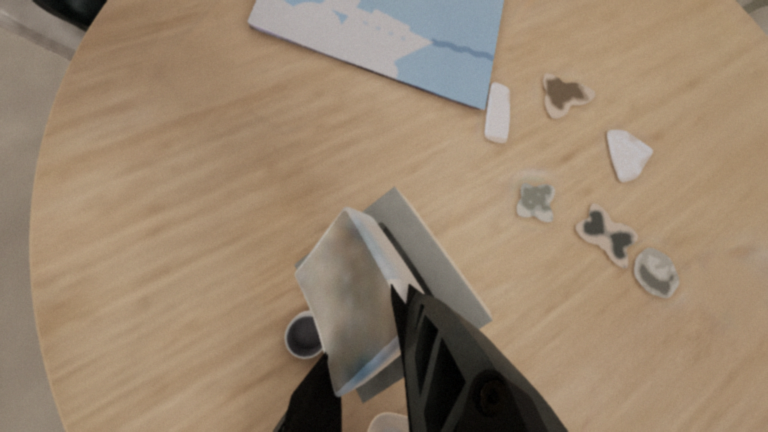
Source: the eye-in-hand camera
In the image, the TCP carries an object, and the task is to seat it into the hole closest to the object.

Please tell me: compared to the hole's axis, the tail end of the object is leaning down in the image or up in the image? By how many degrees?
5° up
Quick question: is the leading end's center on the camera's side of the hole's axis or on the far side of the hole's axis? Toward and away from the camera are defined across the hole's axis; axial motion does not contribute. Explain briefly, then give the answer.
Leading end at [369, 293], hole at [376, 290]
Gap along the axis ≈ 23.5 mm
Pushed straight in, it lands at [384, 290]
Its miss has a component of 8.1 px towards the camera
Scale that way ≈ 1.63 px/mm
Offset = 8.1 / 1.63 = 5.0 mm
Answer: Camera's side
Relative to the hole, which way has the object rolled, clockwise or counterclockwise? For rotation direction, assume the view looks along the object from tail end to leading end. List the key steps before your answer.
Across its leading end, its midline runs from [343, 245] to [402, 354]
Matched to the hole, that would run from [345, 243] to [399, 356]
So it's rolled about 3° counterclockwise
Answer: Counterclockwise
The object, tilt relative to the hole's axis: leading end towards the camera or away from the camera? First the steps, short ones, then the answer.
If it were straight, the object would be seen about 22° from end-on
It's seen about 37° from end-on
Its tail end leans 37 - 22 = 15° away from the camera, so its leading end points towards the camera
Answer: Towards
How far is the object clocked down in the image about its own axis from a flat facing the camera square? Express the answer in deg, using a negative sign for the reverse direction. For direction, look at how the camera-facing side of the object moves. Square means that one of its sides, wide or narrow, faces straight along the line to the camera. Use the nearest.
-34
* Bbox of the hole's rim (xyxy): [317, 219, 448, 368]
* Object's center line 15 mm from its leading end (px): [349, 294]
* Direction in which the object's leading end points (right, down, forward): [0.57, 0.21, 0.80]
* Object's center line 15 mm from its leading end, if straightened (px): [356, 295]
